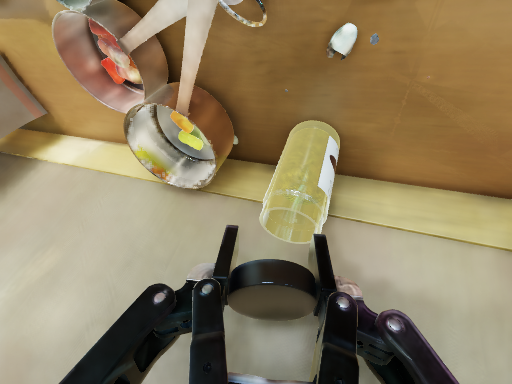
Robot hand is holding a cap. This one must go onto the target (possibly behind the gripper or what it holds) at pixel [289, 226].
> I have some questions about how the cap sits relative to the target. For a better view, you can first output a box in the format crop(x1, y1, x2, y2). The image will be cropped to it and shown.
crop(200, 190, 360, 350)
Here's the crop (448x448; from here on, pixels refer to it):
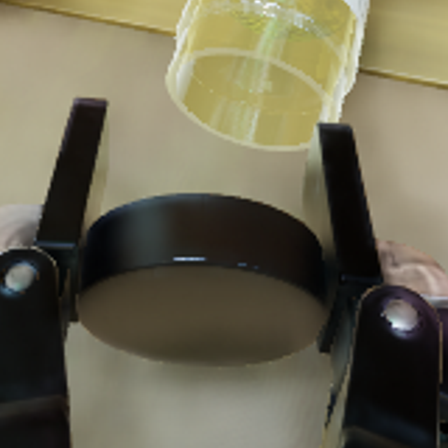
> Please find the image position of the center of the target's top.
[249, 103]
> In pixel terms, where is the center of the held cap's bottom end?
[201, 255]
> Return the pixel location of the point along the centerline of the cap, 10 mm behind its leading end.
[200, 310]
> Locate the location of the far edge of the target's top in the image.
[237, 143]
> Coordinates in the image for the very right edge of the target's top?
[336, 130]
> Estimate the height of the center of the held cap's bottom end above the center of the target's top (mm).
36.3
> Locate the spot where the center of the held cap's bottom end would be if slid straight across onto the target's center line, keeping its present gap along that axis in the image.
[203, 261]
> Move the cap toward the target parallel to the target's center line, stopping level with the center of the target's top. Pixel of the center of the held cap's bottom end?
[248, 96]
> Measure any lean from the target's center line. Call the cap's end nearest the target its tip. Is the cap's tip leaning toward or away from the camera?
It's leaning away from the camera.
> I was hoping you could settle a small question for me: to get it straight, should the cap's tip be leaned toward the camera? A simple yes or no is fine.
Yes
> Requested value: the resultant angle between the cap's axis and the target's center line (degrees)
17
